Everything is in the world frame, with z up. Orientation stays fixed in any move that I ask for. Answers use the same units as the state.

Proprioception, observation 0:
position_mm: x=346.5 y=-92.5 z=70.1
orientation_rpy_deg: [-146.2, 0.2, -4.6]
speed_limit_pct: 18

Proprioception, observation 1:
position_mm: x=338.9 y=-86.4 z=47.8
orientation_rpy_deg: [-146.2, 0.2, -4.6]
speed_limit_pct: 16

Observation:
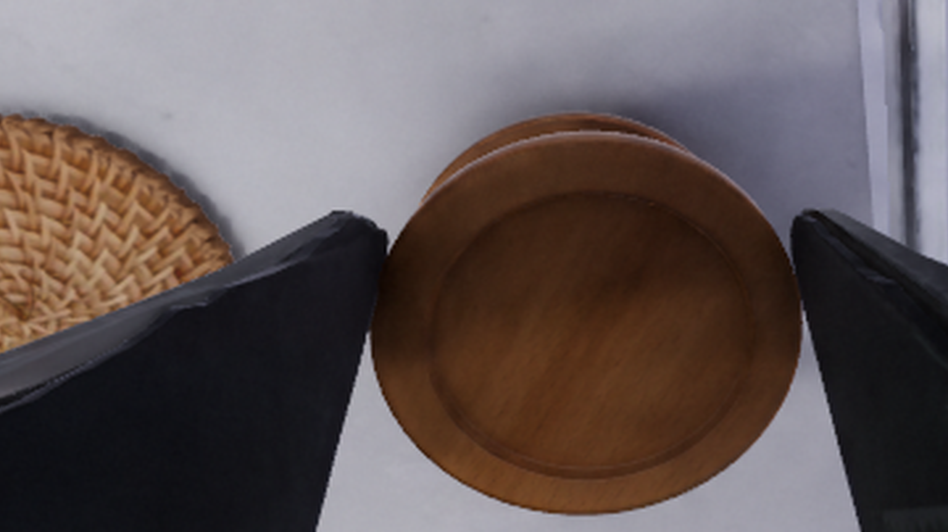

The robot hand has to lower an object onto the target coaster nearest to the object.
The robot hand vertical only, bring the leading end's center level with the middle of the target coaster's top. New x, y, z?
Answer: x=338.9 y=-86.4 z=15.8

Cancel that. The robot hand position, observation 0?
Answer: x=346.5 y=-92.5 z=70.1
